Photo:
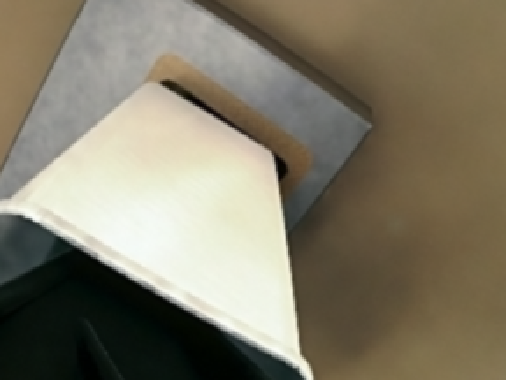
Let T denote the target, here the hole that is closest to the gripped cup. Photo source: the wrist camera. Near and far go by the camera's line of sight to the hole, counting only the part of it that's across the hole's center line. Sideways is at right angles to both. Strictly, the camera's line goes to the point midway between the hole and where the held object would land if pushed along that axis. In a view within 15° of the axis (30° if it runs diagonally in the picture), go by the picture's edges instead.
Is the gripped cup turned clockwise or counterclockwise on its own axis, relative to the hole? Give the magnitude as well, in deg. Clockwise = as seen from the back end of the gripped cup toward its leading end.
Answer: counterclockwise, 1 deg
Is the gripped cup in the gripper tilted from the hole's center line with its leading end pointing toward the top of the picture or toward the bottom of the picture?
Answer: up
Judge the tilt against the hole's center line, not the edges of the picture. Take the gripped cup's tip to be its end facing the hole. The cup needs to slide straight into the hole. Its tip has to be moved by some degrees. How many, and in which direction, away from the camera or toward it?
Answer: 3 degrees, toward the camera.
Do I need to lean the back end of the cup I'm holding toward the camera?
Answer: No.
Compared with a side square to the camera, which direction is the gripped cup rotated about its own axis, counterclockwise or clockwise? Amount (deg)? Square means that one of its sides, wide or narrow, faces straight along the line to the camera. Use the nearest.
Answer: clockwise, 8 deg
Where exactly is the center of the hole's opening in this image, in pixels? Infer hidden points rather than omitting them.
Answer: [157, 223]
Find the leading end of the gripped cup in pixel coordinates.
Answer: [146, 220]
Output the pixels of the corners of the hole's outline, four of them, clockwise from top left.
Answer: [163, 73], [293, 167], [151, 343], [50, 262]
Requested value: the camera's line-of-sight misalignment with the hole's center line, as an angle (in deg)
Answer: 31 deg
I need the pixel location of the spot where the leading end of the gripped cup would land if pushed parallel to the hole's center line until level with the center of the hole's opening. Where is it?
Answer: [155, 211]
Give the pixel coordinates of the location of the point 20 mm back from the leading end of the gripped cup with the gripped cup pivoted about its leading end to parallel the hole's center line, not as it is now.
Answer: [120, 244]
